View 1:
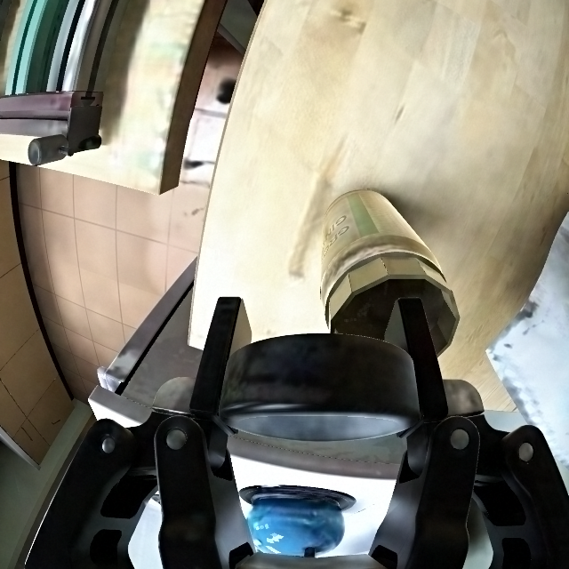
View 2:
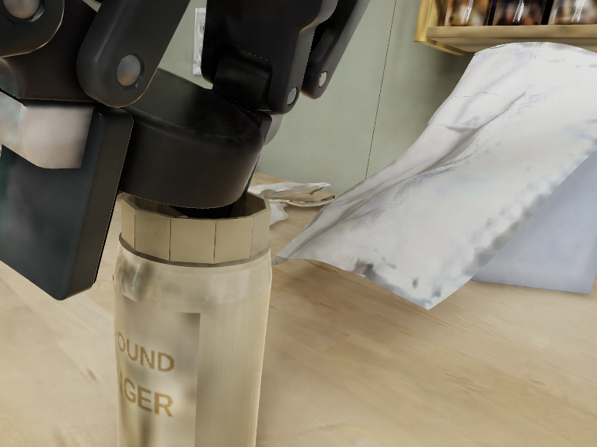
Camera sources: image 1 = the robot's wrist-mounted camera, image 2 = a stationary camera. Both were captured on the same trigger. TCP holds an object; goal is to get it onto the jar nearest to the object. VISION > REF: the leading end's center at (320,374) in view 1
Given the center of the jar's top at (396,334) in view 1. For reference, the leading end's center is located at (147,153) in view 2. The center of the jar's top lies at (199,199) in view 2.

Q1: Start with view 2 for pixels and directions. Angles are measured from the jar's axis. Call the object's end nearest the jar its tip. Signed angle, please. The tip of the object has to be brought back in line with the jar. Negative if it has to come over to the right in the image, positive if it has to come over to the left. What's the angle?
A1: -16°
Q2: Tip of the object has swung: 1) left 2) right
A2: 1
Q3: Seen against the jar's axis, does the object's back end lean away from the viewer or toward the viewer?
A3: Toward
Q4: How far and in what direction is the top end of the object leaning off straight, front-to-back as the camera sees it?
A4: 12° toward the camera
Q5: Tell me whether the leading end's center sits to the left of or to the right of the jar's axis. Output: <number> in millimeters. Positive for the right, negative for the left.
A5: -14
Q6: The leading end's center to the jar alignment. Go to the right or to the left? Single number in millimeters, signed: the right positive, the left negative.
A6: 14
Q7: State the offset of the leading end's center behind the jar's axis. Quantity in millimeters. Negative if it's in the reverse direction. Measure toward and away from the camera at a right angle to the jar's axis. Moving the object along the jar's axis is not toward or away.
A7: -19
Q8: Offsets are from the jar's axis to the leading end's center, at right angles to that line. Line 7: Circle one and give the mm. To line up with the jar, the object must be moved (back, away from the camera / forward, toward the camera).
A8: Back, away from the camera, 19 mm
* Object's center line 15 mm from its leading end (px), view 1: (318,430)
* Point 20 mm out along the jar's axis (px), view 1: (410,383)
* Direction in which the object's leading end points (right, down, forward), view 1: [0.07, -0.77, 0.63]
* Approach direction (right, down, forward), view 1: [0.11, -0.50, 0.86]
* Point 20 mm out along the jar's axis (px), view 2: (203,131)
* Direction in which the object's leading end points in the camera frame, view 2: [-0.42, 0.83, 0.37]
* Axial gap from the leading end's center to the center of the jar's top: 16 mm
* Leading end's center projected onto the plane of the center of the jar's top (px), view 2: (146,216)
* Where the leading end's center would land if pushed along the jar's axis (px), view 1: (320,336)
